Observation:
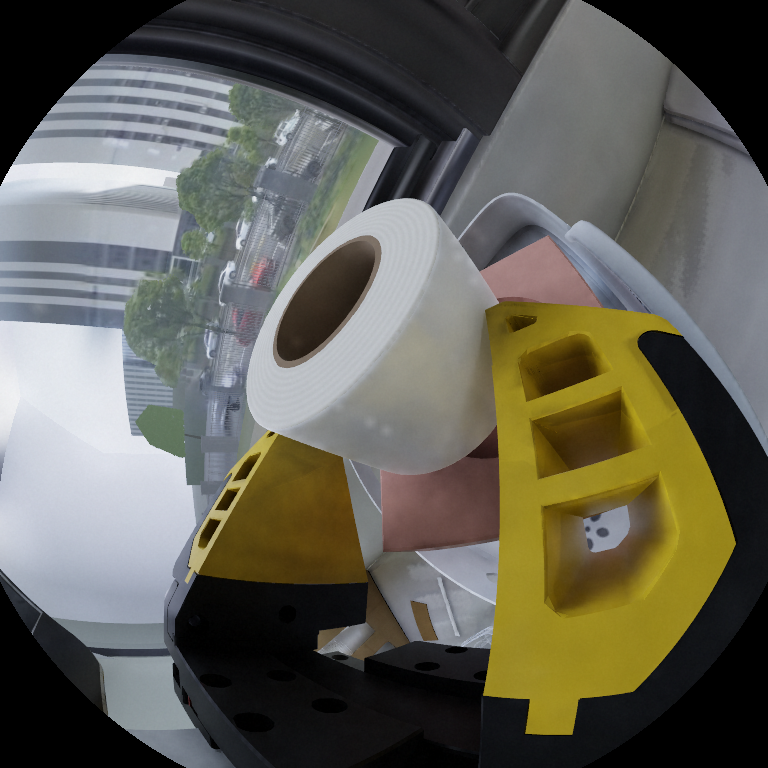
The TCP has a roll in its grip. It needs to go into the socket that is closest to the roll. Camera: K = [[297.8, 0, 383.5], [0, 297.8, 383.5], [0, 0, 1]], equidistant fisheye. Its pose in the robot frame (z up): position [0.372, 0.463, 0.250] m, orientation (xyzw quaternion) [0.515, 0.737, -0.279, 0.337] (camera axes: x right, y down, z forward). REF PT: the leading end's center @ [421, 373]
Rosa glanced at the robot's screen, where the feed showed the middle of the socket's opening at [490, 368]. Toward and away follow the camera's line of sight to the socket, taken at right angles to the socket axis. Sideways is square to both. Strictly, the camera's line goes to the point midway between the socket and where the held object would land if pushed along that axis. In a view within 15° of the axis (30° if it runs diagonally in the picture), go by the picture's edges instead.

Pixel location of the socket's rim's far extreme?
[443, 328]
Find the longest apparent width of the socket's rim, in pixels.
177 px
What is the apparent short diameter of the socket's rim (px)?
147 px
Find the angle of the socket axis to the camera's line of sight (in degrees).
35.9 degrees
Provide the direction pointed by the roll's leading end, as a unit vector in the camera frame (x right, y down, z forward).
[0.63, 0.41, 0.66]
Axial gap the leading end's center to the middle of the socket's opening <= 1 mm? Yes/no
no
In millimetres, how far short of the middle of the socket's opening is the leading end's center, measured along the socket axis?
20.8 mm
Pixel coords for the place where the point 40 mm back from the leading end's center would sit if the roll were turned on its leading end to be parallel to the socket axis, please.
[325, 300]
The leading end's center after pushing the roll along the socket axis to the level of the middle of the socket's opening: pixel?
[452, 398]
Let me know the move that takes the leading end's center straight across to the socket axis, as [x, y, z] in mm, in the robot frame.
[-14.7, 8.4, -5.9]
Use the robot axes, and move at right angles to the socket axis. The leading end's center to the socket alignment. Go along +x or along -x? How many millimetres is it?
-x, 14.7 mm
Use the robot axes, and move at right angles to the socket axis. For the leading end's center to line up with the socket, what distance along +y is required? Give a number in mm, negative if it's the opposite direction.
+8.4
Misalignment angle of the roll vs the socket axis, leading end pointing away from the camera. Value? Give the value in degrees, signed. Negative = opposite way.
+0.9
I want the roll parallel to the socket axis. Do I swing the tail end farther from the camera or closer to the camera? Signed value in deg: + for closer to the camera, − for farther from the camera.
-0.9
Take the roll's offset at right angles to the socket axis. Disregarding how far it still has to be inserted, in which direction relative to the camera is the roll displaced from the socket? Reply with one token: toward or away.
away
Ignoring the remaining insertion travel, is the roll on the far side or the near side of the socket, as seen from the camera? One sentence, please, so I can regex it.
It is on the far side.
